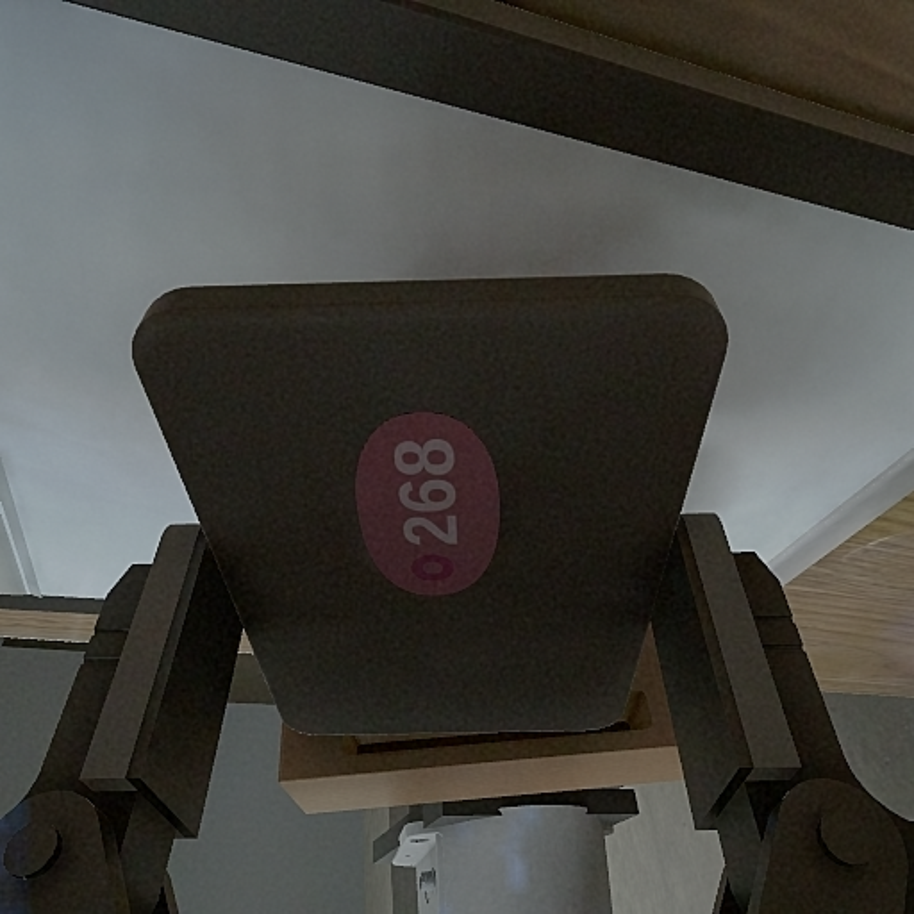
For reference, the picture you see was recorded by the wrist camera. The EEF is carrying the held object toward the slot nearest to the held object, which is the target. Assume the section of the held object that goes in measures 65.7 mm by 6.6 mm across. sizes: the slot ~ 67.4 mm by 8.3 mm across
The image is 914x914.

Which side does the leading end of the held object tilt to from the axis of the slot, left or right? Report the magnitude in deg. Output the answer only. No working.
1 degree right
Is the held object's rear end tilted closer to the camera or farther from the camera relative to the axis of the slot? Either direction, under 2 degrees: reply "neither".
farther
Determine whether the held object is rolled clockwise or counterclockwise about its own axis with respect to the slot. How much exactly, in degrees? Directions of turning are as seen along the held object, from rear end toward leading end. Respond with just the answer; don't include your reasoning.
4 degrees clockwise
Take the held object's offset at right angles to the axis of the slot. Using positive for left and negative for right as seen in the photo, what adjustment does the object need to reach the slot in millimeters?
-9.0 mm
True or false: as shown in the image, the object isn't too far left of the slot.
False
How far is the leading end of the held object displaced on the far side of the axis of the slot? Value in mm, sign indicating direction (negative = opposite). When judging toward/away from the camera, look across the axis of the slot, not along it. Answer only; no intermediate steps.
-4.0
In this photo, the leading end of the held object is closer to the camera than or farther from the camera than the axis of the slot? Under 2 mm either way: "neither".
closer
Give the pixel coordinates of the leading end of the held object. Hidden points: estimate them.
(454, 719)
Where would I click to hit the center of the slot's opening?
(497, 722)
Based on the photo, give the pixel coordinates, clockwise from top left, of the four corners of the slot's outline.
(343, 716), (645, 690), (654, 728), (342, 755)
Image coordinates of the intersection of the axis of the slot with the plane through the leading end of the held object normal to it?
(498, 700)
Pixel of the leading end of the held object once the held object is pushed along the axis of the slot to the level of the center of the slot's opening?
(455, 740)
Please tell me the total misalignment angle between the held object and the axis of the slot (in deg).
9
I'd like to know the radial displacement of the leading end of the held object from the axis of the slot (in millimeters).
9.8
